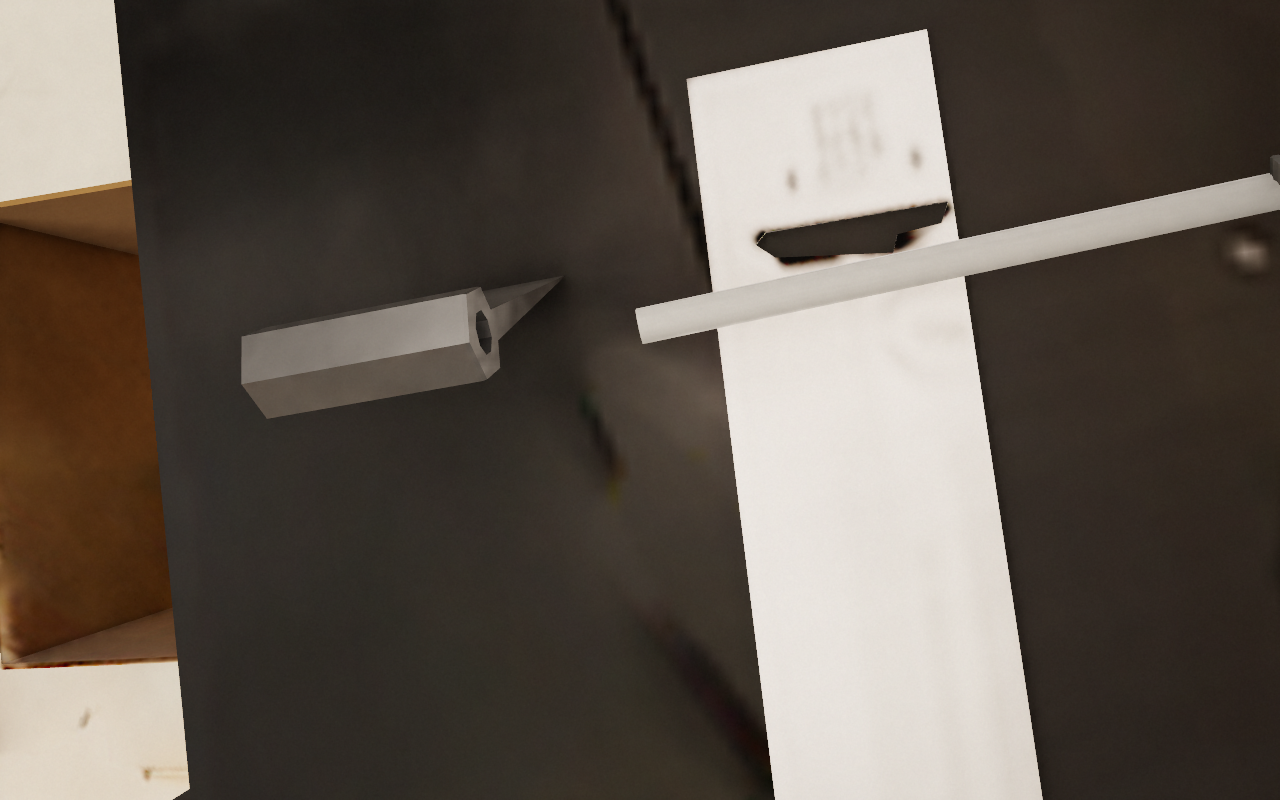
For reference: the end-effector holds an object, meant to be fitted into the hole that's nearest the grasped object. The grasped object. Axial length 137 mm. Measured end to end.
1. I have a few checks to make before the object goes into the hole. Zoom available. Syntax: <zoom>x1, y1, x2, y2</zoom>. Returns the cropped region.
<zoom>260, 70, 900, 710</zoom>
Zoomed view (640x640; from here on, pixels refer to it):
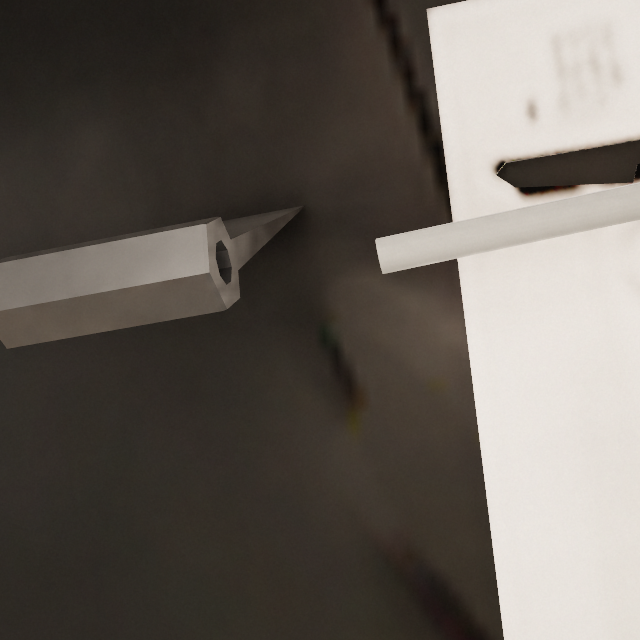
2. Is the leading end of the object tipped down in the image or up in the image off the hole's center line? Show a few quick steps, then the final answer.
Leading end at (379, 256)
20 mm back along its center line: (538, 222)
If it were straight, that would be at (540, 227)
The difference has a component of 5.0 px up in the image
At about 8.23 px/mm, that's 5.0 / 8.23 = 0.6 mm
Its rear end leans asin(0.6 / 20) = 2° that way, so its leading end points down in the image
Answer: down
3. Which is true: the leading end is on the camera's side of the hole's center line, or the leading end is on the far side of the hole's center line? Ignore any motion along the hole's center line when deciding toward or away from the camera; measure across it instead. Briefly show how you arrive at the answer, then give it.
Leading end at (379, 256), hole at (223, 262)
Gap along the axis ≈ 22.8 mm
Pushed straight in, it lands at (206, 287)
Its miss has a component of 22.3 px towards the camera
Scale that way ≈ 2.42 px/mm
Offset = 22.3 / 2.42 = 9.2 mm
Answer: camera's side
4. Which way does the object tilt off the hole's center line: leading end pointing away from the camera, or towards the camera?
towards
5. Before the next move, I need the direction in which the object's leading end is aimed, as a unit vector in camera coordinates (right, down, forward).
[-0.98, 0.20, 0.07]
